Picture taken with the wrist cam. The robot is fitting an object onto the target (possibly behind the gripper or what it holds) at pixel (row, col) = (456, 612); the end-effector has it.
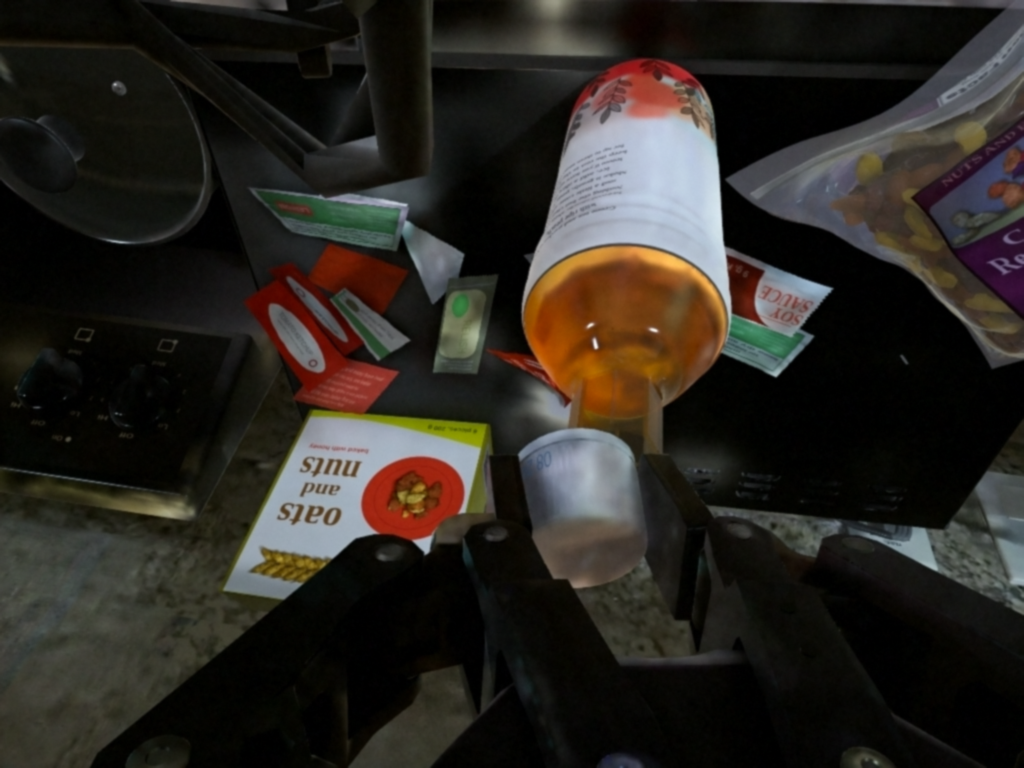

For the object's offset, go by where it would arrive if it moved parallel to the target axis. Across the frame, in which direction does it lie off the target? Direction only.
left
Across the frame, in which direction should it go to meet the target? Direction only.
right
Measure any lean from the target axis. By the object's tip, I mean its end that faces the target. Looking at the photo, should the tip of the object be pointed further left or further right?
It should be pointed further right.
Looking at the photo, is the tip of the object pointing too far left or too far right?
It's pointing too far left.
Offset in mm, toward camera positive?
7.5 mm
